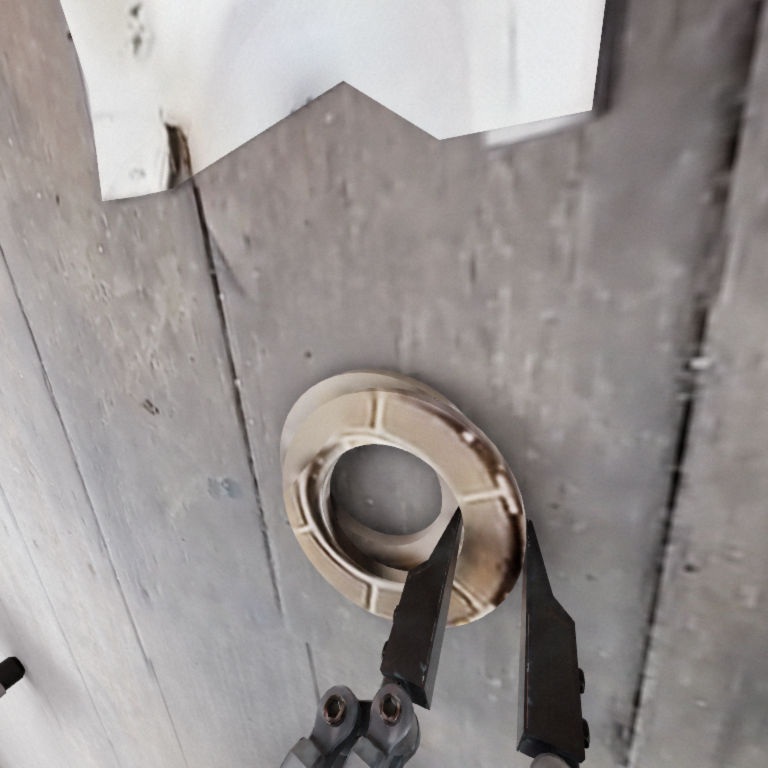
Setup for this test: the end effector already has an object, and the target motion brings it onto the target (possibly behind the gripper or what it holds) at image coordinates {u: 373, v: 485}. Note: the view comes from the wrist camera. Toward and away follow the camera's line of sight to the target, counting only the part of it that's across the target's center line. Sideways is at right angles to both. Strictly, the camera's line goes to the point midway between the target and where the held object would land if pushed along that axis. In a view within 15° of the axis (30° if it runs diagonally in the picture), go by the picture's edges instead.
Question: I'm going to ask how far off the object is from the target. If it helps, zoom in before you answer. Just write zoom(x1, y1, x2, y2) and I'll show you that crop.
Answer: zoom(150, 318, 600, 768)
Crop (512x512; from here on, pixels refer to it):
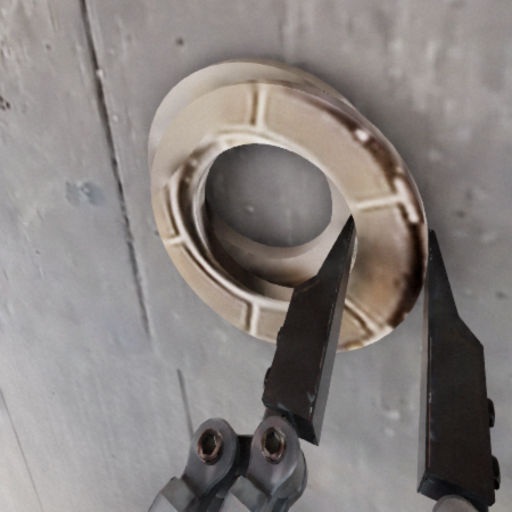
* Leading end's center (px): [276, 214]
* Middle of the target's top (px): [254, 191]
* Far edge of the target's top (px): [205, 266]
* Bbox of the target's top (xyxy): [147, 61, 394, 303]
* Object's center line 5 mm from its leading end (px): [271, 222]
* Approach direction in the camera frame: [0.39, -0.27, 0.88]
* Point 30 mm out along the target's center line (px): [215, 241]
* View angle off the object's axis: 39 deg
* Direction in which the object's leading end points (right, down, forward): [0.38, -0.21, 0.90]
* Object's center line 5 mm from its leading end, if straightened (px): [270, 222]
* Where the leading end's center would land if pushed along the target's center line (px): [280, 207]
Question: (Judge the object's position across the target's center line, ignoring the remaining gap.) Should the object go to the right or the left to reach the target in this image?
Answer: The left
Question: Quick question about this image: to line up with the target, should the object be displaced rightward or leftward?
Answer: It should be displaced leftward.
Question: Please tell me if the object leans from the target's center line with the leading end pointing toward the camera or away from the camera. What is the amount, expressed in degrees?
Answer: Away, 3 deg
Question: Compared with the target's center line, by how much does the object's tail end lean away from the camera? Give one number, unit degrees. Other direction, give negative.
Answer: -3
